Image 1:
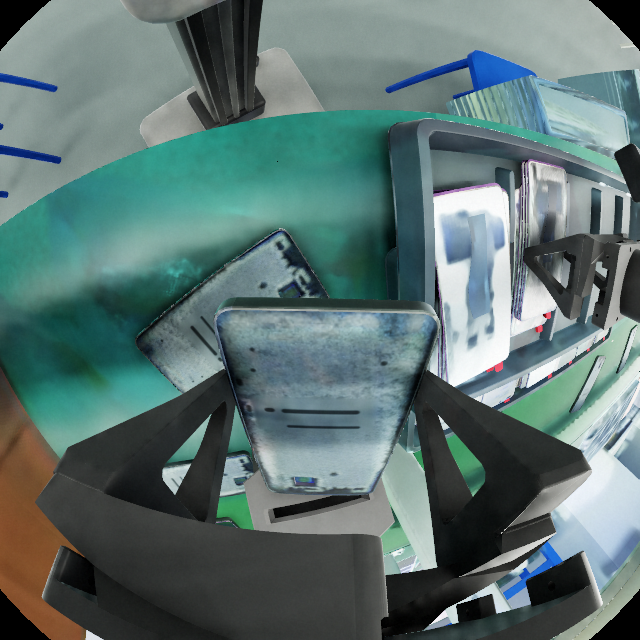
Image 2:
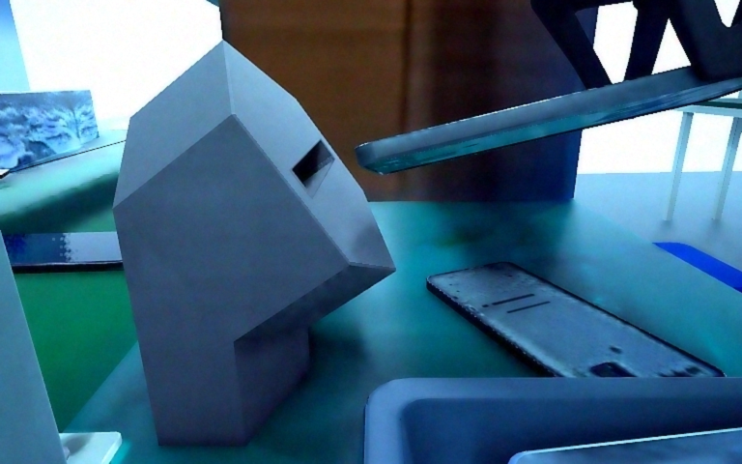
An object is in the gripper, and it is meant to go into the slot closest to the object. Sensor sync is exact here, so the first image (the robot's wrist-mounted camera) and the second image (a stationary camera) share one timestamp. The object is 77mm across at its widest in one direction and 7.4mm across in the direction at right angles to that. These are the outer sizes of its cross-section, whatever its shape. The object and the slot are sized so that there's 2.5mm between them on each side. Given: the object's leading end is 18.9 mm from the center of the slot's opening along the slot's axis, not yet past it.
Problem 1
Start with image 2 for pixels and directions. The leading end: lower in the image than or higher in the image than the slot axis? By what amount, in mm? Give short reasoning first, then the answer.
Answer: Leading end at [367, 164], slot at [317, 163]
Gap along the axis ≈ 18.9 mm
Pushed straight in, it lands at [333, 188]
Its miss has a component of 30.1 px toward the bottom of the picture
Scale that way ≈ 2.24 px/mm
Offset = 30.1 / 2.24 = 13.4 mm
Answer: 13.4 mm lower
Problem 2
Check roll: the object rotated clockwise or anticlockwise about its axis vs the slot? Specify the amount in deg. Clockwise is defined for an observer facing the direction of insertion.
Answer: 16° clockwise
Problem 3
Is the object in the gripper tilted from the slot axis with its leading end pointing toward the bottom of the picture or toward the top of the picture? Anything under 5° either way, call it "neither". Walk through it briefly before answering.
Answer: Leading end at [367, 164]
50 mm back along its center line: [481, 137]
If it were straight, that would be at [464, 96]
The difference has a component of 43.7 px toward the bottom of the picture
At about 2.36 px/mm, that's 43.7 / 2.36 = 18.5 mm
Its rear end leans asin(18.5 / 50) = 22° that way, so its leading end points toward the top of the picture
Answer: Up
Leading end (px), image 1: [320, 491]
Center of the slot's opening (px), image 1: [319, 506]
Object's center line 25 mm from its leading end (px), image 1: [321, 478]
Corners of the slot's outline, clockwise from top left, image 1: [267, 509], [366, 485], [370, 499], [270, 523]
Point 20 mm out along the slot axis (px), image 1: [320, 508]
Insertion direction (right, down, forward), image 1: [-0.05, 0.53, 0.85]
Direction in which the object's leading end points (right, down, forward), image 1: [-0.01, 0.81, 0.59]
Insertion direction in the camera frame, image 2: [-0.81, 0.54, 0.21]
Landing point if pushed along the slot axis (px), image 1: [319, 490]
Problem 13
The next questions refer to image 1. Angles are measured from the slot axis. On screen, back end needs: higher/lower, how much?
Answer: Lower, 22°
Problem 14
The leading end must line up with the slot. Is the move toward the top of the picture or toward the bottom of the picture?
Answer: Down
